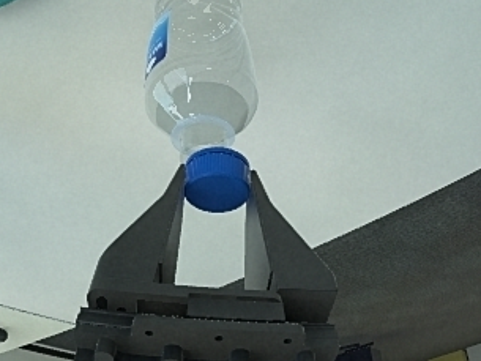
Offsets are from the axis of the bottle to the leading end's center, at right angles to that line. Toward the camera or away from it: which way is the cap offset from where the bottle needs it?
Toward
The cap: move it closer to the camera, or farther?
Farther
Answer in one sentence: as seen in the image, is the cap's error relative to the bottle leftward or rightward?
Its error is rightward.
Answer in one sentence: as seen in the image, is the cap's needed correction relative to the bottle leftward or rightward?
Its needed correction is leftward.
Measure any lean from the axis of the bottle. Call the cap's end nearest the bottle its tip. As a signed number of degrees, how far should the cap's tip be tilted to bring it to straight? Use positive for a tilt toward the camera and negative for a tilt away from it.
+4.5°
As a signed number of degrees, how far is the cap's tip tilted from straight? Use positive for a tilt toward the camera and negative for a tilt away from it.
-4.5°
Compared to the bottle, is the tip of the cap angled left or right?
Right.
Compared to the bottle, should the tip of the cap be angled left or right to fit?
Left.
